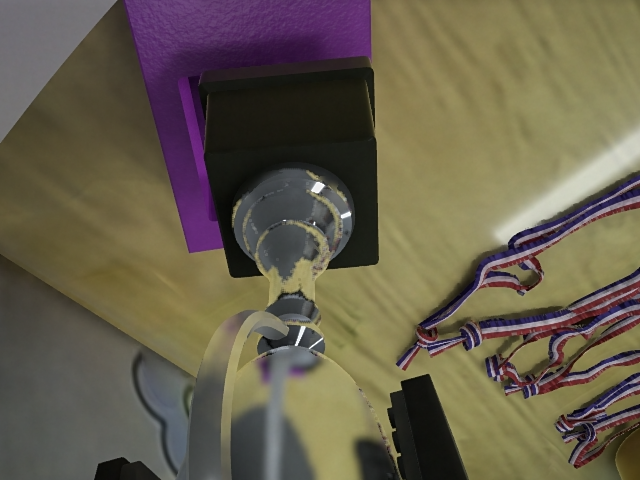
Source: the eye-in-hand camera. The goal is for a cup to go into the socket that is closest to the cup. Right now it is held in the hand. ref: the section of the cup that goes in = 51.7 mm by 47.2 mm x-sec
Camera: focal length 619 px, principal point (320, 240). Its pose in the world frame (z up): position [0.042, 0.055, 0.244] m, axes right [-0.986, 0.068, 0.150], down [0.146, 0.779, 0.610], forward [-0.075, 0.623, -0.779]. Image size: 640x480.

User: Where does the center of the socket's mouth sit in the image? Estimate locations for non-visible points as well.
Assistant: (269, 146)

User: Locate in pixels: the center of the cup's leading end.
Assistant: (294, 145)

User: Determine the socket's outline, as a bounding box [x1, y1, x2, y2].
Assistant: [176, 57, 347, 222]

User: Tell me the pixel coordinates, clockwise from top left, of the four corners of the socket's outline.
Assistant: (176, 78), (340, 57), (347, 202), (209, 222)

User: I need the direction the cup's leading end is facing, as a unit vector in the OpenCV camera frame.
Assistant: [-0.06, -0.63, 0.78]

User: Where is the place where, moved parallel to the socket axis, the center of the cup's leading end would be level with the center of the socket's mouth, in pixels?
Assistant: (284, 104)

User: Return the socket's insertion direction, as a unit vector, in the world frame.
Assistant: [0.00, 0.00, -1.00]

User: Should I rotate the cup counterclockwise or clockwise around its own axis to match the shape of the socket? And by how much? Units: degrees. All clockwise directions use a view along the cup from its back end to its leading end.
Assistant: 0°

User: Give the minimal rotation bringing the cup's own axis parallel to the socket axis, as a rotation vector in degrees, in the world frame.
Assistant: [0, -5, 0]

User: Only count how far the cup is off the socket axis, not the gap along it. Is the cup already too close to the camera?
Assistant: Yes

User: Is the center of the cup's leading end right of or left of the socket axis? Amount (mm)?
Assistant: 8 mm right

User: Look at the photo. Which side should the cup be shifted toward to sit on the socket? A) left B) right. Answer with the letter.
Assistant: A

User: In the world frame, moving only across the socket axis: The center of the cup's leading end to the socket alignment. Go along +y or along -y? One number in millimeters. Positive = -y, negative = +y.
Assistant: -15

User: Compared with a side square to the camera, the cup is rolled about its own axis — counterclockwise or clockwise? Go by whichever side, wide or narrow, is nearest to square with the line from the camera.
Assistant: counterclockwise

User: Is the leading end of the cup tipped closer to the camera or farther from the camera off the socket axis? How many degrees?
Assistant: 0°

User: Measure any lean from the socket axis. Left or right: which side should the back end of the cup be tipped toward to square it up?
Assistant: Right

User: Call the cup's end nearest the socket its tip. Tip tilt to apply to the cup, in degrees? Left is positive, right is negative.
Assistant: +5°
